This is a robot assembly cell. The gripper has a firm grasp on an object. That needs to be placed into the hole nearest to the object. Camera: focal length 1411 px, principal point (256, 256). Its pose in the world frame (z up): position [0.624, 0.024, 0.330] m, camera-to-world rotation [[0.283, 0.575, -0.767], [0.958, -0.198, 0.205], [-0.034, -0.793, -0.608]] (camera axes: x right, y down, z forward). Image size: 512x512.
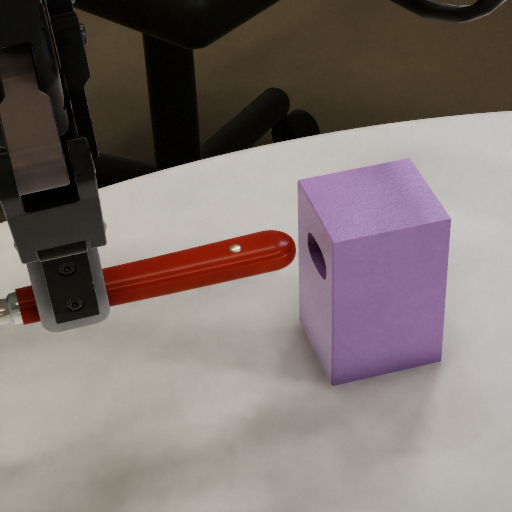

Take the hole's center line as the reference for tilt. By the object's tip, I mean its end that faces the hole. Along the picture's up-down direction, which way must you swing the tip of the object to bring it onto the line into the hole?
Downward

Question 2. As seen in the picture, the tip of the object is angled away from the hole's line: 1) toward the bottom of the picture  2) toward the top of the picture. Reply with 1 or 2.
2

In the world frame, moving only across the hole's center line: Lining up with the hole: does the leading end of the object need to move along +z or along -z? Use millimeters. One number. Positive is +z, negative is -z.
-5
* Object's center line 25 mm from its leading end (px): (221, 263)
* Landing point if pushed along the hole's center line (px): (315, 240)

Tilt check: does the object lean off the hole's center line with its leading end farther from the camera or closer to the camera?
Closer

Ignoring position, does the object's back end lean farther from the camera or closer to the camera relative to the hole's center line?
Farther

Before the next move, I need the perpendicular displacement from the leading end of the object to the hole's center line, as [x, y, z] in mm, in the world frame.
[1.6, 0.0, -5.3]
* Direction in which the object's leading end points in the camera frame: [0.96, -0.24, 0.15]

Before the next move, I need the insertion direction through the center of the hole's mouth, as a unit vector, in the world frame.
[0.00, 1.00, 0.00]
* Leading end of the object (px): (294, 244)
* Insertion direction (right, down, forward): [0.96, -0.20, 0.21]

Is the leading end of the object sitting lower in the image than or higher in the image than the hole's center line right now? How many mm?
5 mm higher
